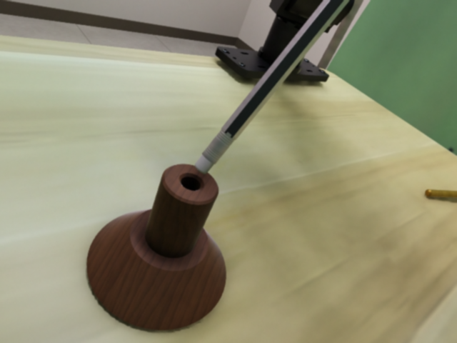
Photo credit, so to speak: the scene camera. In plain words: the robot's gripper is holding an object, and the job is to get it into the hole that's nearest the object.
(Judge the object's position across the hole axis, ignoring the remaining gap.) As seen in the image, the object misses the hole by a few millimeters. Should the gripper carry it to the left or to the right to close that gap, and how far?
To the left, 1.4 mm

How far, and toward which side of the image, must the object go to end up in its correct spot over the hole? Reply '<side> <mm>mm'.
left 1.4mm

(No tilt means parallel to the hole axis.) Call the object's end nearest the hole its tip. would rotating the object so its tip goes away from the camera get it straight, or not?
yes

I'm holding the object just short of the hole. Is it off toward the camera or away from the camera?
It's off away from the camera.

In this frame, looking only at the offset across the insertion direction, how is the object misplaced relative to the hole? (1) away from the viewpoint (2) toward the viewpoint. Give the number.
1

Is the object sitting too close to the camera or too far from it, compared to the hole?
Too far

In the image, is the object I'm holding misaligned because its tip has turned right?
No

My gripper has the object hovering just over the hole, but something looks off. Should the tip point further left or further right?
Further right.

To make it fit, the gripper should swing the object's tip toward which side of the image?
Right
